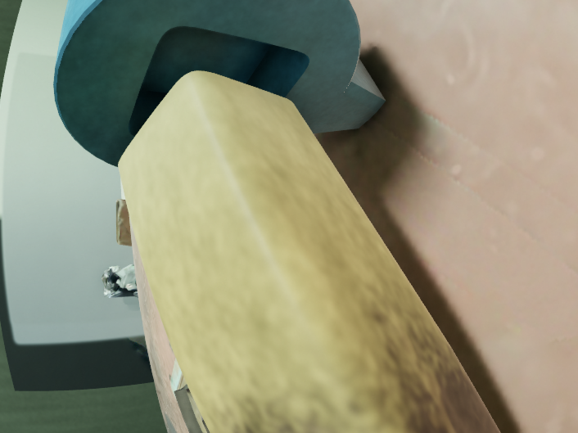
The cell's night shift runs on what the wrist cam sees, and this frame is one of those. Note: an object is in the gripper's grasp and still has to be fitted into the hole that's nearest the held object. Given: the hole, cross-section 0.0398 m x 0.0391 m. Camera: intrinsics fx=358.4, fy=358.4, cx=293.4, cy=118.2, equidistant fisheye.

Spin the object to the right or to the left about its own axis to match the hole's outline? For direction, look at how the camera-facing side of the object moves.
Left
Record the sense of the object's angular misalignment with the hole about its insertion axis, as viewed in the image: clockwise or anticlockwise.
clockwise
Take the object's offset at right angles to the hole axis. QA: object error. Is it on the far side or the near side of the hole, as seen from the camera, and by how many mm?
Far side, 5.2 mm
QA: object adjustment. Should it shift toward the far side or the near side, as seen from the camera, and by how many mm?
Near side, 5.2 mm
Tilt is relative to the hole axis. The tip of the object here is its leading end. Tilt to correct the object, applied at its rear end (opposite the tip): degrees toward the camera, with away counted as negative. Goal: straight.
2°
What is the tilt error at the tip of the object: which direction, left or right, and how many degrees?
Left, 7°
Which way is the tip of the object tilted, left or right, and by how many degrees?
Left, 7 degrees
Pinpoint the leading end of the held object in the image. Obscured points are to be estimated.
(204,128)
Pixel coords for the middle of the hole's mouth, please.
(216,96)
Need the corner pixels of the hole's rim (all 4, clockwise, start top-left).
(165,21), (317,55), (249,144), (124,137)
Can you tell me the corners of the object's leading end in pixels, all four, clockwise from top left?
(187,60), (293,97), (217,170), (113,161)
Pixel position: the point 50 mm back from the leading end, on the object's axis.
(291,313)
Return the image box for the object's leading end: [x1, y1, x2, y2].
[113, 60, 293, 170]
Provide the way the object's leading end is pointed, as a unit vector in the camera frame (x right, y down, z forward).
[-0.45, -0.76, 0.47]
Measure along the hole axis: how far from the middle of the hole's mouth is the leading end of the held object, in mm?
4.8 mm
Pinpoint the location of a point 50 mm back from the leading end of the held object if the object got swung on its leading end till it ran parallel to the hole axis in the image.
(263,324)
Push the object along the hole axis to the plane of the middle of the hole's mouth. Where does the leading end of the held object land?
(201,113)
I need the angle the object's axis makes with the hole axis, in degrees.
7 deg
